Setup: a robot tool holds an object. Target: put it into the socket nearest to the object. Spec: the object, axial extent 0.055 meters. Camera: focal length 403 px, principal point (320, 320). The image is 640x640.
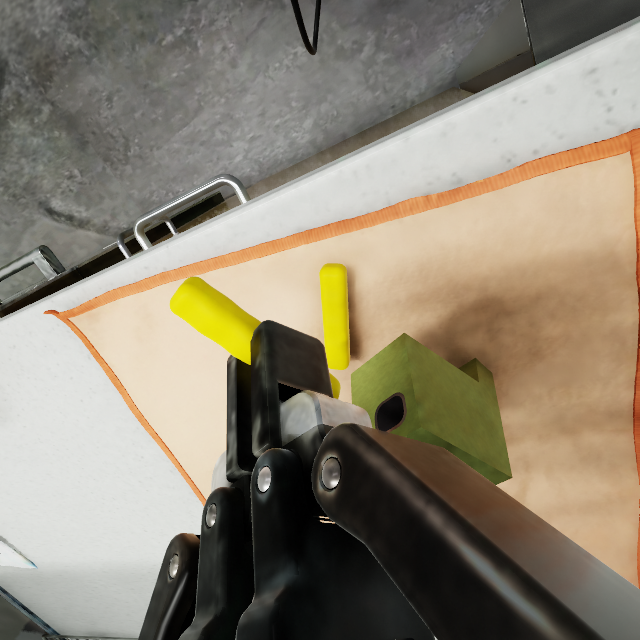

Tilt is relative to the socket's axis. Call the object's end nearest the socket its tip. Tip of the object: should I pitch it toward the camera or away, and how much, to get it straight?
Away, 8°
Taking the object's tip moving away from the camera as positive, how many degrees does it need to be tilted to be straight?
8°
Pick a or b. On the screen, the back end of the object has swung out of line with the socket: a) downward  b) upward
b
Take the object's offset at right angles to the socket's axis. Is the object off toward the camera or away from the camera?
toward the camera
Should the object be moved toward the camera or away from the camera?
away from the camera
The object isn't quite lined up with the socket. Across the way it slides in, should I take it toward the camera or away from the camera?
away
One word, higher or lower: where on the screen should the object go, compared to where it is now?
higher
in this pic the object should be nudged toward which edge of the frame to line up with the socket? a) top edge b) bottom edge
a
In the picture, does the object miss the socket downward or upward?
It misses downward in the picture.
